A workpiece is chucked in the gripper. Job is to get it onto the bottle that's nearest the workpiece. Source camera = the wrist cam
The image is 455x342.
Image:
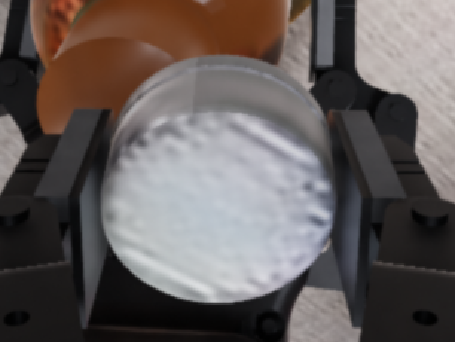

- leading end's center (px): [221, 152]
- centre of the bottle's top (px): [121, 113]
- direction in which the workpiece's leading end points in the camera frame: [-0.03, -0.43, 0.90]
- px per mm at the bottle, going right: 5.0
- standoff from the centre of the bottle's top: 12 mm
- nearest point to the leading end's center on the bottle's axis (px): [109, 146]
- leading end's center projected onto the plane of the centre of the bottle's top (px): [226, 119]
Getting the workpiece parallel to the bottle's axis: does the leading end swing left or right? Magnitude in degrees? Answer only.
right, 4°
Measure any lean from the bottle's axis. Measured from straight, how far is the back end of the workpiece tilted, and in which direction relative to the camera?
3°, toward the camera
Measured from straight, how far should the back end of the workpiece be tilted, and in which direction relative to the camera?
3°, away from the camera
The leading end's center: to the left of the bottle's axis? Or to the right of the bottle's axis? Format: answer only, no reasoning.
right
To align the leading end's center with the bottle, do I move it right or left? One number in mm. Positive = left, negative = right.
21
